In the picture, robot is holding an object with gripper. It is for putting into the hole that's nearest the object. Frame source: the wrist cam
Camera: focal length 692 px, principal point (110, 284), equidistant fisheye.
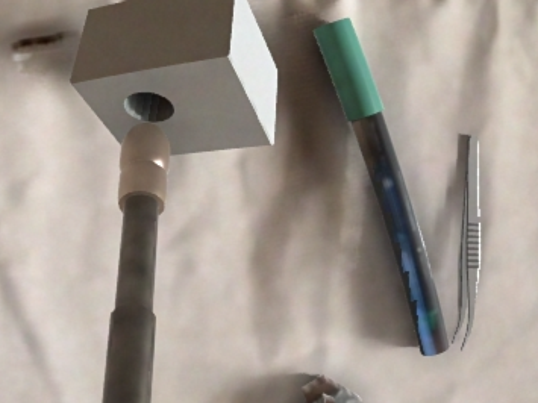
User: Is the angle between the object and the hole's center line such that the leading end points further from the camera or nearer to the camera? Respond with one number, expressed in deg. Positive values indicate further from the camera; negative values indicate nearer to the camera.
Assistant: 11
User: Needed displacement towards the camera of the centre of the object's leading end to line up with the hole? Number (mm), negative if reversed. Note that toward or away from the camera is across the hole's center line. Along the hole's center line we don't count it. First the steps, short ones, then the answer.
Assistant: Leading end at (146, 133), hole at (149, 107)
Gap along the axis ≈ 6.6 mm
Pushed straight in, it lands at (149, 113)
Its miss has a component of 6.1 px further from the camera
Scale that way ≈ 2.09 px/mm
Offset = 6.1 / 2.09 = 2.9 mm
Answer: 2.9
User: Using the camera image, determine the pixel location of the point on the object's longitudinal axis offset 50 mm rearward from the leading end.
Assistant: (135, 288)
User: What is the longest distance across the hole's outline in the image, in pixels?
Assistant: 50 px
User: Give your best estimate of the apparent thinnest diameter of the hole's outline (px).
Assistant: 29 px
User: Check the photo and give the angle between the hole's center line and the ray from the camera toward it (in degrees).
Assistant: 54°
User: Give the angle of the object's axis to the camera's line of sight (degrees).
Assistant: 45°
